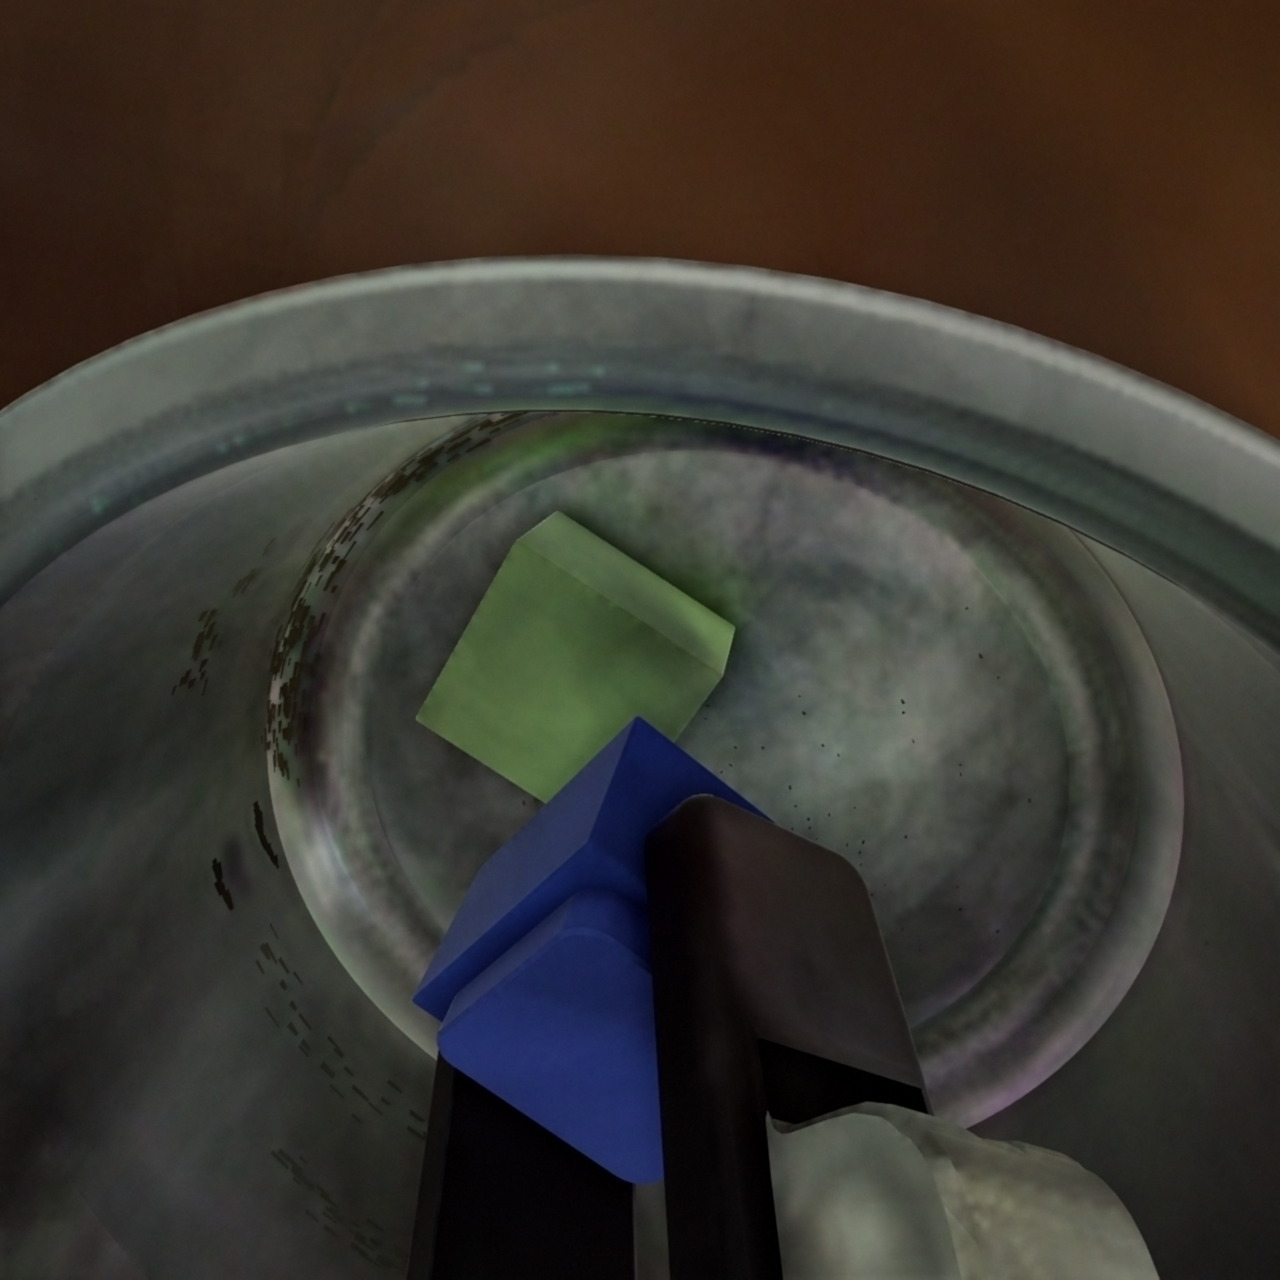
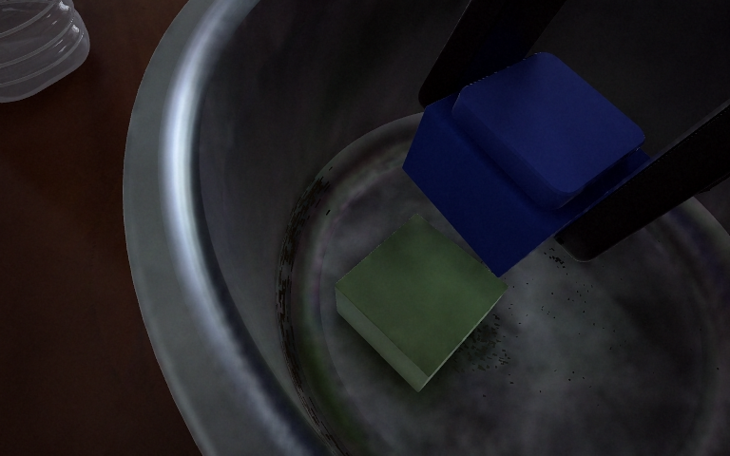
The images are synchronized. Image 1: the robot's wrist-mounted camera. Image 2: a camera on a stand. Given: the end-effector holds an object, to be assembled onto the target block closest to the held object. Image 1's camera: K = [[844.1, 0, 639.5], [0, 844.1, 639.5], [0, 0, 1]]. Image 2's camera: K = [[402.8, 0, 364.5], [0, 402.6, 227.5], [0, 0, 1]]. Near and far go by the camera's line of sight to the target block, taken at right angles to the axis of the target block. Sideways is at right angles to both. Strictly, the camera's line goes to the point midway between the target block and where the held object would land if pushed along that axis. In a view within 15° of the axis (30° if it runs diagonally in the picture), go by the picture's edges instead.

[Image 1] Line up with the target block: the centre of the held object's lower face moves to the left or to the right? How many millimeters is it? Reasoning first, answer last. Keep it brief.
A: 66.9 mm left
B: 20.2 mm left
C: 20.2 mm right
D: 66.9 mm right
Leading end at (662, 879), target block at (560, 699)
Gap along the axis ≈ 21.4 mm
Pushed straight on, it lands at (687, 782)
Its miss has a component of 149.2 px to the right
Scale that way ≈ 7.4 px/mm
Offset = 149.2 / 7.4 = 20.2 mm
=> B

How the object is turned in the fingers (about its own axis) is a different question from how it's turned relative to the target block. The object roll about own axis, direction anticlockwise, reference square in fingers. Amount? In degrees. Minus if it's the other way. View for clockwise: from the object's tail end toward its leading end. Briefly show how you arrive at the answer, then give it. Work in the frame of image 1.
Across its leading end, its midline runs from (552, 796) to (768, 958)
Square in the fingers, that would run from (551, 797) to (769, 957)
So it's rolled about 1° clockwise
=> -1

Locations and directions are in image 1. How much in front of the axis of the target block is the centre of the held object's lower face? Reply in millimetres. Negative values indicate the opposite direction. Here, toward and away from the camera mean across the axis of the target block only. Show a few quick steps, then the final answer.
Image 1: leading end at (662, 879), target block at (560, 699)
Image 2: leading end at (496, 188), target block at (422, 285)
Let g be the gap along the axis, d the offset away from image 1's camera, and s the offset to the right in image 1
s ≈ 20.2 mm
In image 1 it looks 10.9 mm out along the axis: 0.49 g + 0.86 d - 0.16 s = 10.9
In image 2 it looks 8.3 mm across the axis (right is positive): 0.98 d + 0.22 s = 8.3
Solving: g = 21.9 mm, d = 3.9 mm
=> -3.9

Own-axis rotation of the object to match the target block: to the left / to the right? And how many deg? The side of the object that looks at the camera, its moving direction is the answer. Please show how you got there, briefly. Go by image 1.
Across its leading end, its midline runs from (552, 796) to (768, 958)
Matched to the target block, that would run from (542, 807) to (780, 949)
So it's rolled about 8° to the right
=> left, 8°

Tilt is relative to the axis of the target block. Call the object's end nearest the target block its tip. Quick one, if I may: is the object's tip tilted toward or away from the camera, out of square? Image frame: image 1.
Toward

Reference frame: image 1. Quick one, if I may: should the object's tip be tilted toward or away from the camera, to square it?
Away
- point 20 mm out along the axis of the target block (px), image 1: (513, 773)
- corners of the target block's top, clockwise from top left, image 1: (514, 538), (725, 675), (601, 841), (411, 720)
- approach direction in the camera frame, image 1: [0.18, -0.35, 0.92]
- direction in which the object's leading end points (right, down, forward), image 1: [0.22, -0.48, 0.85]
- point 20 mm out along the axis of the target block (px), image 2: (436, 245)
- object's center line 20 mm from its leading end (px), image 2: (543, 128)
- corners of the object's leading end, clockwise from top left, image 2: (400, 168), (494, 118), (588, 208), (497, 279)
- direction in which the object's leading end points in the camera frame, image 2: [-0.15, 0.47, 0.87]
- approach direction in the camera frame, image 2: [-0.03, 0.54, 0.84]
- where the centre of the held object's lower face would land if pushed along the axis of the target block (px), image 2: (472, 237)

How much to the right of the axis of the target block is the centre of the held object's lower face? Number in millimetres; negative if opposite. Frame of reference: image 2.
+6.9

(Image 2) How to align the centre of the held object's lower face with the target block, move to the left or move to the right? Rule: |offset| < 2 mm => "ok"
left
